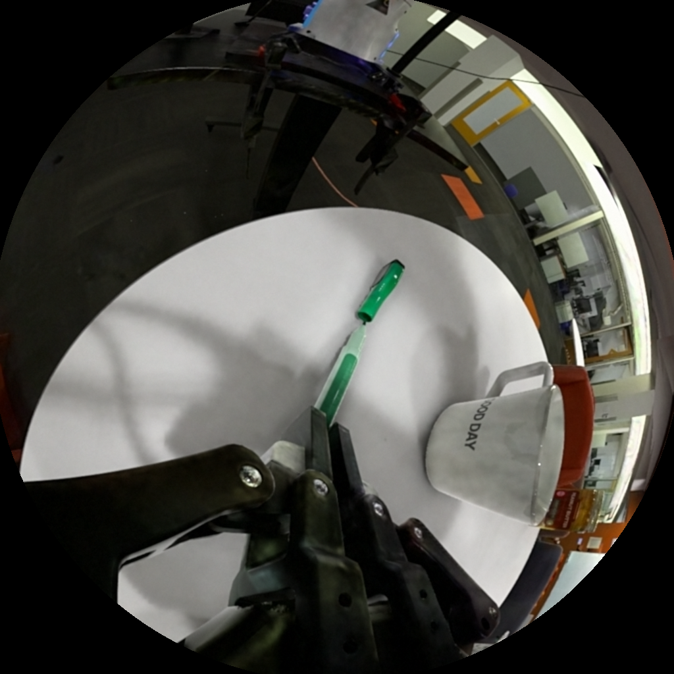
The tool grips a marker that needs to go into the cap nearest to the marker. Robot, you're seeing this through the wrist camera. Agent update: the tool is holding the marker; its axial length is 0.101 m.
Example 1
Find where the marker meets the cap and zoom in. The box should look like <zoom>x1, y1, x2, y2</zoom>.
<zoom>320, 290, 420, 390</zoom>
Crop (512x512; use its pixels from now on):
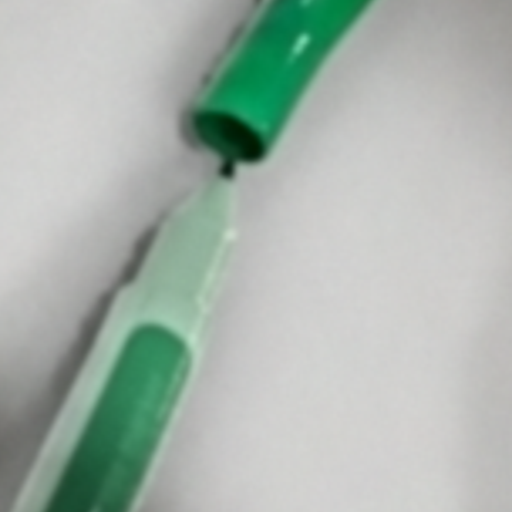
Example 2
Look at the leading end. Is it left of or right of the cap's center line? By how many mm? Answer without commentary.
right, 1.7 mm
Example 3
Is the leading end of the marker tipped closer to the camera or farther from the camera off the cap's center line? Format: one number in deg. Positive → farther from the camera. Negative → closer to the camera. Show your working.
If it were straight, the marker would be seen about 60° from end-on
It's seen about 46° from end-on
Its back end leans 60 - 46 = 14° closer to the camera, so its leading end points farther from the camera
Answer: 14
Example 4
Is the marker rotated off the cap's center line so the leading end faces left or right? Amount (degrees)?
left, 5°
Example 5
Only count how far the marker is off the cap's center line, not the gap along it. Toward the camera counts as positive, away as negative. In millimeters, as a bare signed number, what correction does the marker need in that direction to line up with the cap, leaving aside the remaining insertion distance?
1.9
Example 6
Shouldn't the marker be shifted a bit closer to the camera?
Yes
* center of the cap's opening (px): (229, 136)
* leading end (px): (234, 156)
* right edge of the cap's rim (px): (263, 156)
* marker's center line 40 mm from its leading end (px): (113, 427)
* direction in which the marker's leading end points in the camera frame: [0.37, -0.70, 0.61]
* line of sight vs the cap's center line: 59°
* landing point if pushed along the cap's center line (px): (237, 151)
